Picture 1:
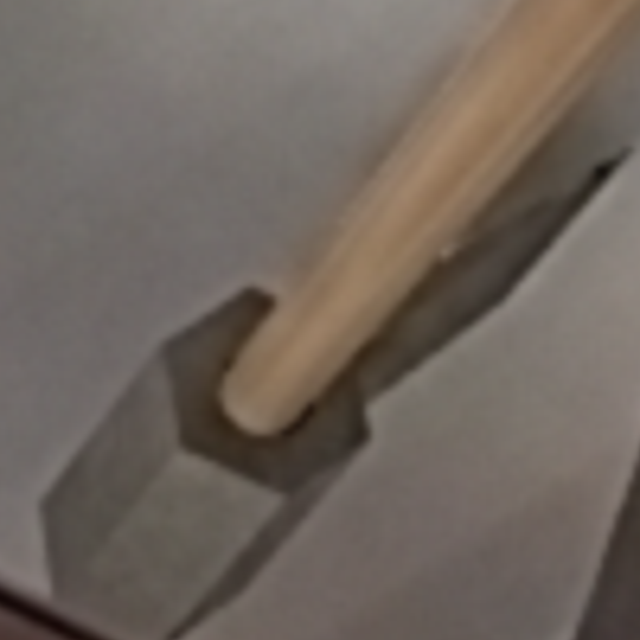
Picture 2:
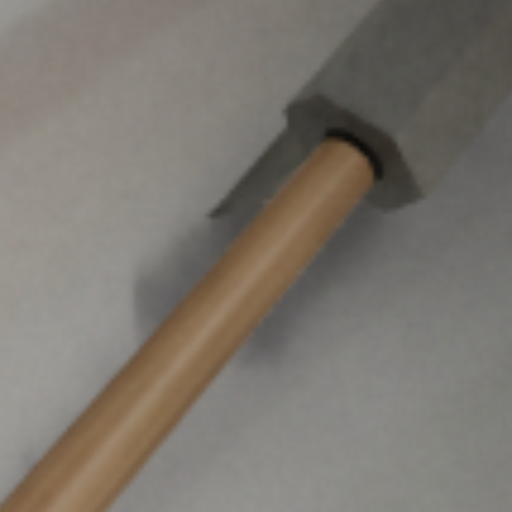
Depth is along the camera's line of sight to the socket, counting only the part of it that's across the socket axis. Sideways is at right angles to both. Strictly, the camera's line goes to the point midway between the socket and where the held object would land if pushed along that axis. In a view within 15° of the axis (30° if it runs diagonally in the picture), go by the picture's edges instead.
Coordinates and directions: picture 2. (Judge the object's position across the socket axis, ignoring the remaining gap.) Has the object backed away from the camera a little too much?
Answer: No
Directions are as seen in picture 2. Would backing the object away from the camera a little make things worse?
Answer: No
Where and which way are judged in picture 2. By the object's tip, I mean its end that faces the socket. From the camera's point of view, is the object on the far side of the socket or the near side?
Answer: The near side
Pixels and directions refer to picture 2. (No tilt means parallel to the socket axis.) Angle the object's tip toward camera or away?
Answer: toward
